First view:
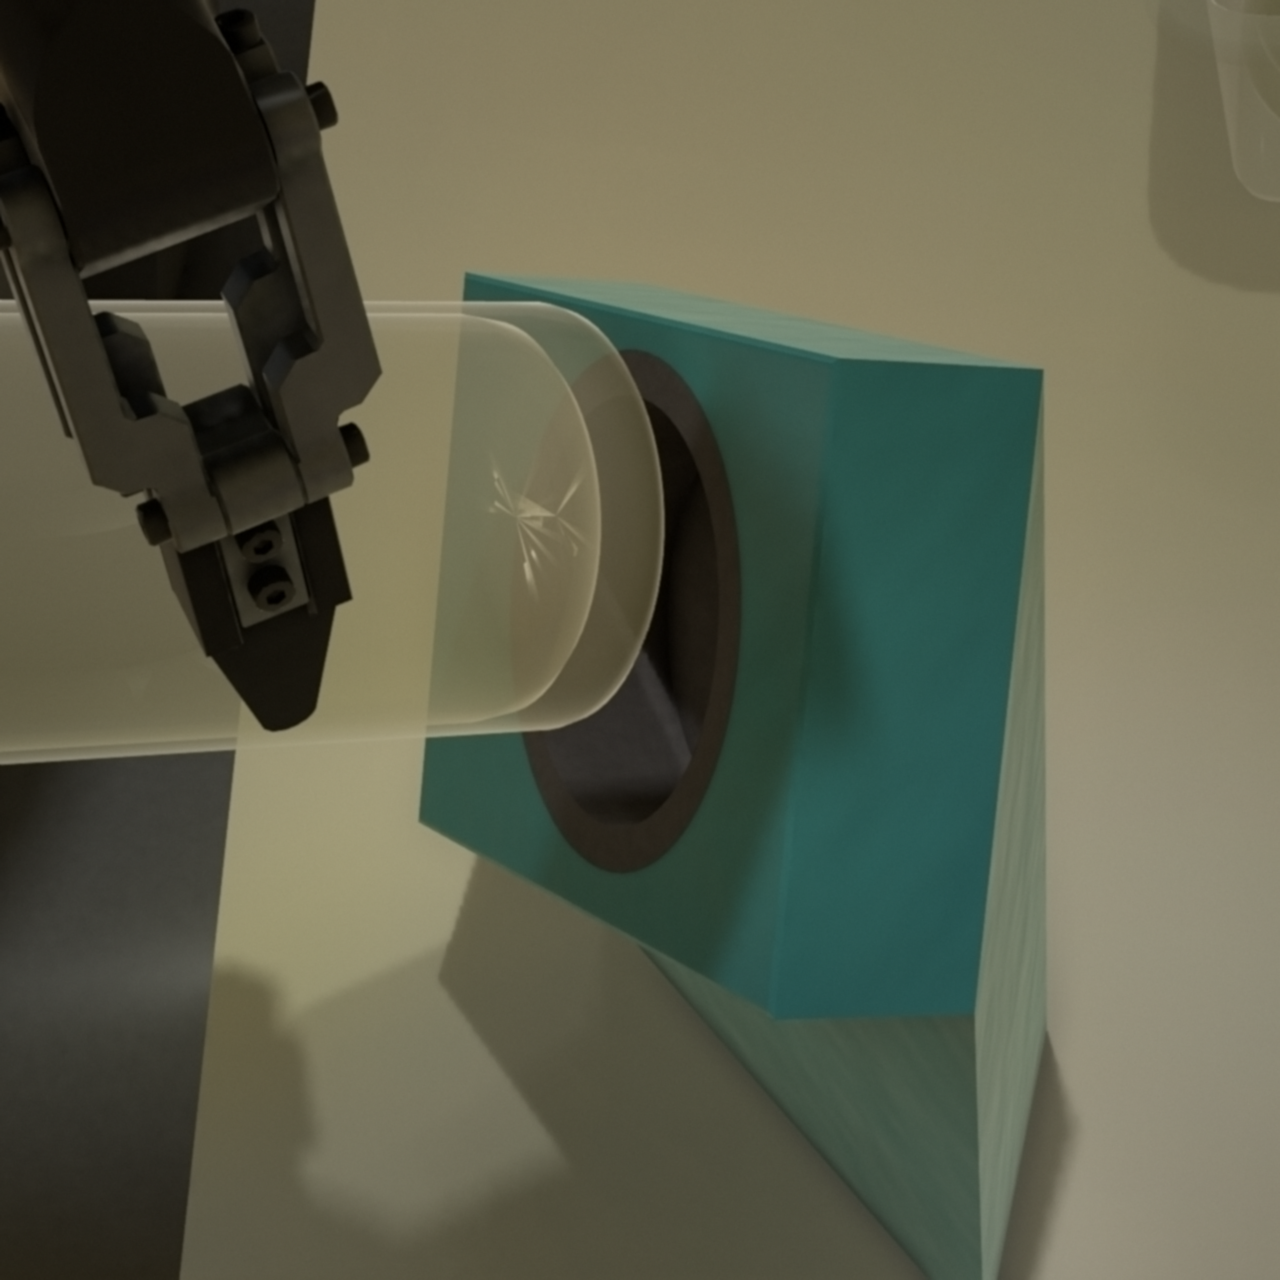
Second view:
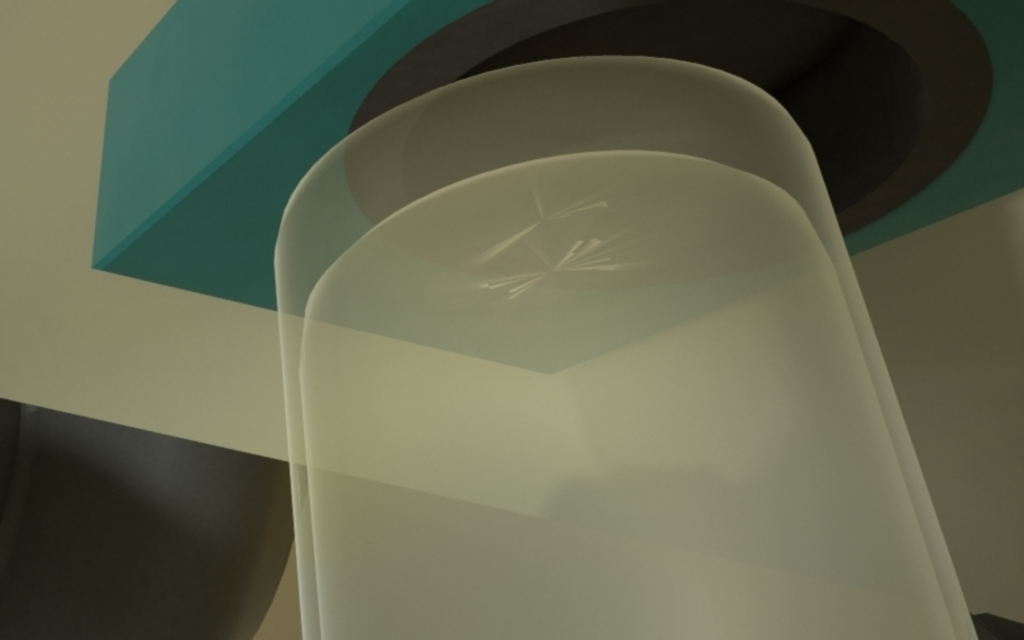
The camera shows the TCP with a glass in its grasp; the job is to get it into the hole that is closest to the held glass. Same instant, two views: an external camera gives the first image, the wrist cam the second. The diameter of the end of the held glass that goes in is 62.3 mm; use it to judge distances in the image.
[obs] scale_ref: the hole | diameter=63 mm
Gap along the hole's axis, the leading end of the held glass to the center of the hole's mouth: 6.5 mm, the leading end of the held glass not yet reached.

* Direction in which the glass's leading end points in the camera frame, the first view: [0.85, -0.04, 0.53]
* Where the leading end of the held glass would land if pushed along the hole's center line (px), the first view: (602, 516)
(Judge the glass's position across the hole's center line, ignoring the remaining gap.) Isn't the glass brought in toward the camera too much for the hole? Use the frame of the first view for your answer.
No
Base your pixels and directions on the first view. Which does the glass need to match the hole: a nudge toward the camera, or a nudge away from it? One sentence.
It needs a nudge toward the camera.
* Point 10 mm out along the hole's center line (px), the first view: (557, 609)
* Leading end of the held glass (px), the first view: (562, 515)
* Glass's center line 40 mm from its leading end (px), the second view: (608, 545)
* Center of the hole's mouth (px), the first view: (619, 611)
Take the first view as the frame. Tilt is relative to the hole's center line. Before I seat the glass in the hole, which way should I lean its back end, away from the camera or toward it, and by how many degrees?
Away from the camera, by 5.5 degrees.
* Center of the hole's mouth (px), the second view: (658, 166)
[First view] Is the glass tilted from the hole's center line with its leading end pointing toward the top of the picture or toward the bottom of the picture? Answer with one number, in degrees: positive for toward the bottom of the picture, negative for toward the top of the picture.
-3.2
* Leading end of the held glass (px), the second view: (541, 211)
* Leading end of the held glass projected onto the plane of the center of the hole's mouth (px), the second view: (537, 163)
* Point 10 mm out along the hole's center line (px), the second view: (667, 239)
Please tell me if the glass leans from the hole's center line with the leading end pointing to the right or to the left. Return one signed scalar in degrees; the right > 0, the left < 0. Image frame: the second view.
-6.0
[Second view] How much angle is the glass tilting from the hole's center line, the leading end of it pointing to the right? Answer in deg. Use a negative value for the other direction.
-6.0
